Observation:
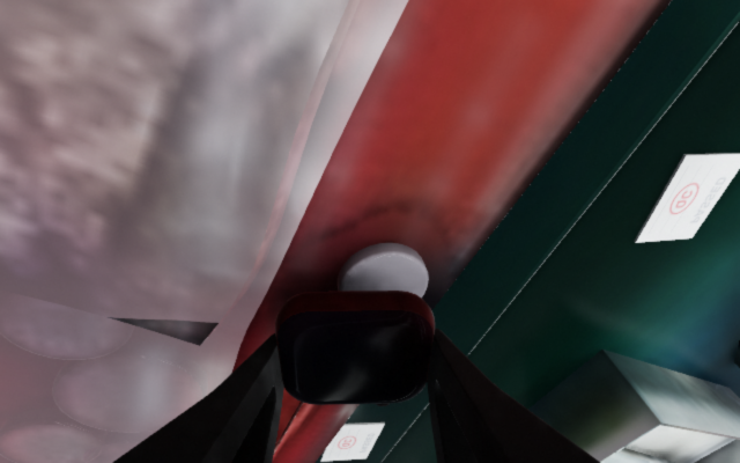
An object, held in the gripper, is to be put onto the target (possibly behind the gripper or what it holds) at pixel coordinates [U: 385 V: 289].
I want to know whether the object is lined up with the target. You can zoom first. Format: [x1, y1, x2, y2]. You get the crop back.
[200, 130, 480, 410]
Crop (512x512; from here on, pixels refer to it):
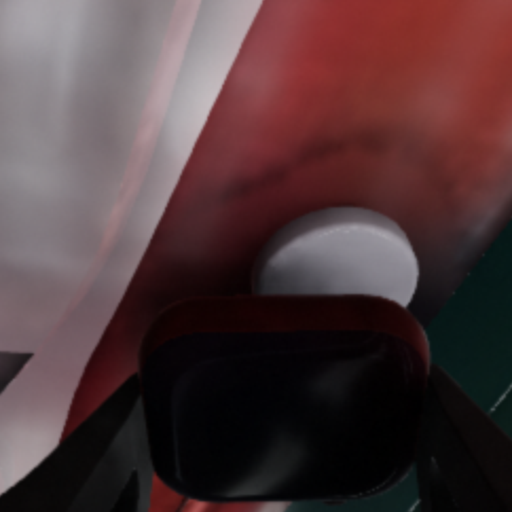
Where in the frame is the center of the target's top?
(338, 291)
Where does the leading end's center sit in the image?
(284, 373)
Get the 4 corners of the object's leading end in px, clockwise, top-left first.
(152, 289), (414, 287), (395, 444), (172, 447)
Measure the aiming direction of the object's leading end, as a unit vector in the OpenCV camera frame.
[-0.04, -0.52, 0.86]
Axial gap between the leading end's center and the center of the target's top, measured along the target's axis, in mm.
12.2 mm
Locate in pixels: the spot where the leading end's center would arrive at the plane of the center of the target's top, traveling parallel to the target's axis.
(274, 319)
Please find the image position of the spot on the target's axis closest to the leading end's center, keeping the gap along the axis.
(354, 344)
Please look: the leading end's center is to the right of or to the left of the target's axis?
left
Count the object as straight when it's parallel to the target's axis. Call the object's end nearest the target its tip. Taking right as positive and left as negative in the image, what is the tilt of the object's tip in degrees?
7°
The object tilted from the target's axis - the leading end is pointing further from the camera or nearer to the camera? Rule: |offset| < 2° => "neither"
further
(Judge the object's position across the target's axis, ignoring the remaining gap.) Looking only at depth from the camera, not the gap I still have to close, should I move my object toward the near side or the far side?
Toward the near side.
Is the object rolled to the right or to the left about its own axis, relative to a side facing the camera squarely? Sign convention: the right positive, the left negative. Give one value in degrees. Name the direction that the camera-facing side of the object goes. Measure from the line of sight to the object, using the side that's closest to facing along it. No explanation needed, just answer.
0
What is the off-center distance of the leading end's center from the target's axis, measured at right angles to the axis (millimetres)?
12.6 mm
